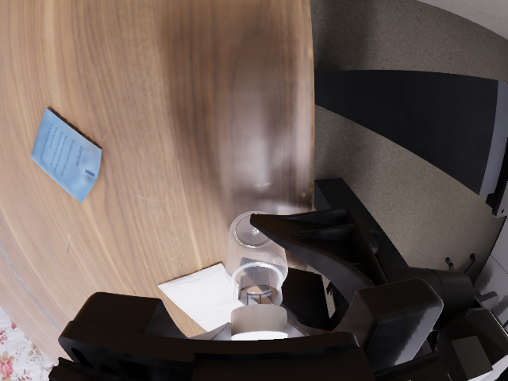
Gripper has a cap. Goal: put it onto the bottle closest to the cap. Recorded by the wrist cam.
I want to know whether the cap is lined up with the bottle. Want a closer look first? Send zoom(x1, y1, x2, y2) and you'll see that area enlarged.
zoom(200, 250, 300, 350)
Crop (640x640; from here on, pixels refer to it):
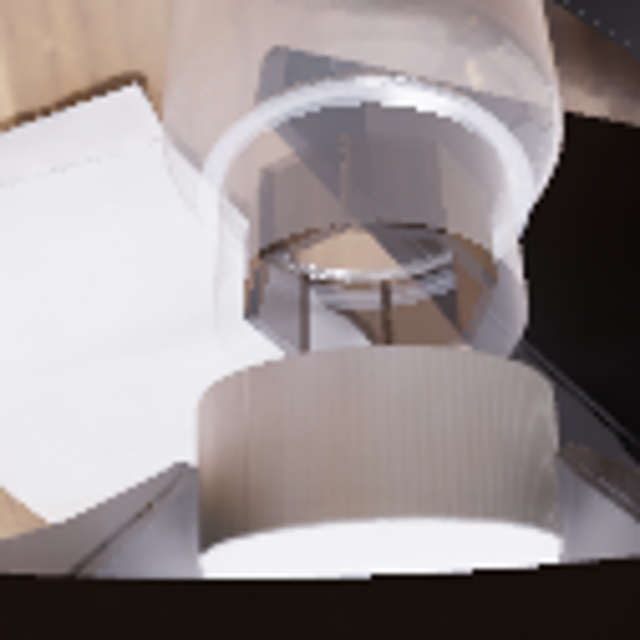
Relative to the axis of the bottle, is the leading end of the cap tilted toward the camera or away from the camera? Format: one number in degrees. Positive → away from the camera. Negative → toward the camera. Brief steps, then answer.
If it were straight, the cap would be seen about 55° from end-on
It's seen about 71° from end-on
Its rear end leans 71 - 55 = 16° away from the camera, so its leading end points toward the camera
So: -16
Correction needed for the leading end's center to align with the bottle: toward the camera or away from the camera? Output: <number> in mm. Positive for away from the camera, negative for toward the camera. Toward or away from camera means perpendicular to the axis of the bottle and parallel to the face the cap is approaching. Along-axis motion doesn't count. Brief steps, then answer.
Leading end at [374, 408], bottle at [368, 303]
Gap along the axis ≈ 6.4 mm
Pushed straight on, it lands at [373, 360]
Its miss has a component of 57.4 px away from the camera
Scale that way ≈ 5.71 px/mm
Offset = 57.4 / 5.71 = 10.1 mm
So: -10.1
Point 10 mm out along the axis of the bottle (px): [371, 380]
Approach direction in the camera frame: [-0.02, -0.44, 0.90]
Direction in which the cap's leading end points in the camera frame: [-0.03, -0.66, 0.75]
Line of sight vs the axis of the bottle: 51°
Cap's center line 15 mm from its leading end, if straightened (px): [379, 527]
